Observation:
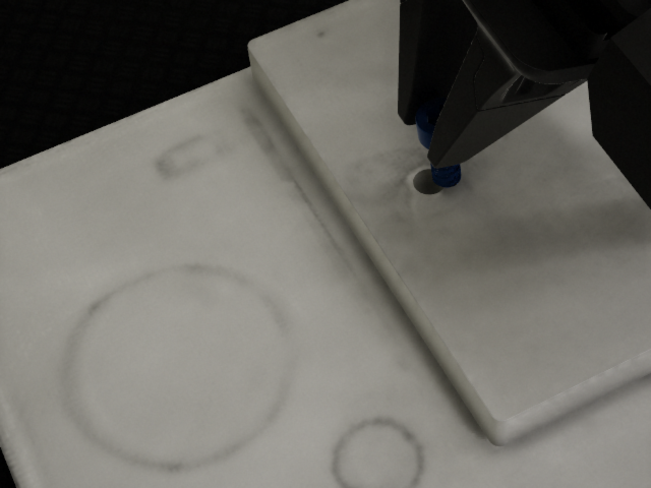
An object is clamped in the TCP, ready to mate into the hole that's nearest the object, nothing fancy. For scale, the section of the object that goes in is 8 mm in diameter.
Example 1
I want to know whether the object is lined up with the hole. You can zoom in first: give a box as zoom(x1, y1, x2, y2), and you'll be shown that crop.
zoom(400, 120, 520, 240)
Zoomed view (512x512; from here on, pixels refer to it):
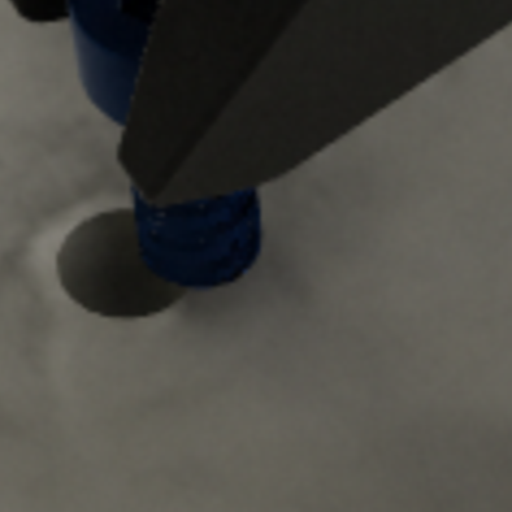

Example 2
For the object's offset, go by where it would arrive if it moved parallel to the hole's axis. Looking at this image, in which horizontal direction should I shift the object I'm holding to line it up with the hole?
To the left.

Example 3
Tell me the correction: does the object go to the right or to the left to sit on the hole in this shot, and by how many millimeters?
To the left, 4.8 millimeters

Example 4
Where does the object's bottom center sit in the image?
[200, 242]

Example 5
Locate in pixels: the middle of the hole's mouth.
[126, 262]

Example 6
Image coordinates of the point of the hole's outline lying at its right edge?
[195, 261]

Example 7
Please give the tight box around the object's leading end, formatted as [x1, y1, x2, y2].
[139, 192, 262, 293]

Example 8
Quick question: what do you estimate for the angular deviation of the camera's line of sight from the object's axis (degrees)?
35

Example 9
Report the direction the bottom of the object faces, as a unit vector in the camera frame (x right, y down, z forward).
[0.14, 0.53, 0.84]

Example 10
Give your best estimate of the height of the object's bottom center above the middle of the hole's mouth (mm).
1.4

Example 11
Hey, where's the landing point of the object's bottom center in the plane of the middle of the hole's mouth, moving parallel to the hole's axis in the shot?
[200, 256]
